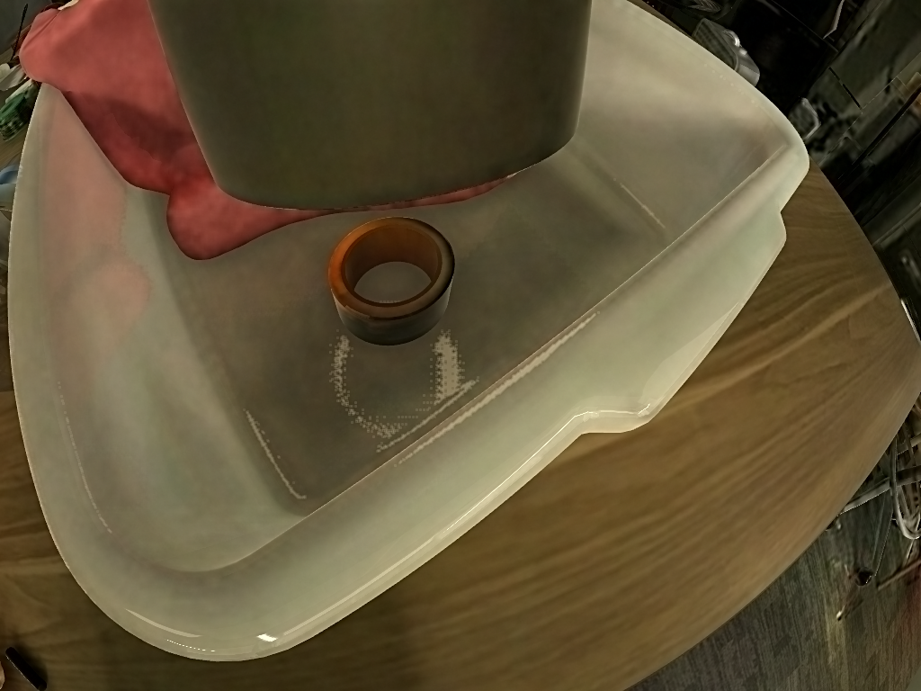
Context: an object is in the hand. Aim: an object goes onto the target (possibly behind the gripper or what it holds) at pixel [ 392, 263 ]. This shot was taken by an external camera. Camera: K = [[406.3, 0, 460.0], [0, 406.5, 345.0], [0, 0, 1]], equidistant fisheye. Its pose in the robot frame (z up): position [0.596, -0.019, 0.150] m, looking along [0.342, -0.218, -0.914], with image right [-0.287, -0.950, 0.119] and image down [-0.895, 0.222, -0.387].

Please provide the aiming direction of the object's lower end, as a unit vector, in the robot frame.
[-0.25, -0.09, -0.96]
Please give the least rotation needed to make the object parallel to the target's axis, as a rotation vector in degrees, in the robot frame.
[5, -14, 0]
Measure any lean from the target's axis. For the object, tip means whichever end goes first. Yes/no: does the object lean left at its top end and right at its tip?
yes
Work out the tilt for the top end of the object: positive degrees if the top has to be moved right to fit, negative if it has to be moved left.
+7°
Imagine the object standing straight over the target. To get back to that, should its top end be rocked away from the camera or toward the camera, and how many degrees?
Toward the camera, 13 degrees.
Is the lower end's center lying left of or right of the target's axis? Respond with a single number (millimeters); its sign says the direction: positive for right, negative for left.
-0.1
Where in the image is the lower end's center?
[388, 107]
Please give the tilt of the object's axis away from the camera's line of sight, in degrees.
70°
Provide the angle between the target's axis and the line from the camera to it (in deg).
34°
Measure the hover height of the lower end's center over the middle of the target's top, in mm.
66.9 mm
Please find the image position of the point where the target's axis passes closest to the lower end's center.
[388, 106]
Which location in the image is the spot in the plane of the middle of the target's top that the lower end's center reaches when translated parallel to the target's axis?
[391, 264]
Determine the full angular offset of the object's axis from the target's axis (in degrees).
15°
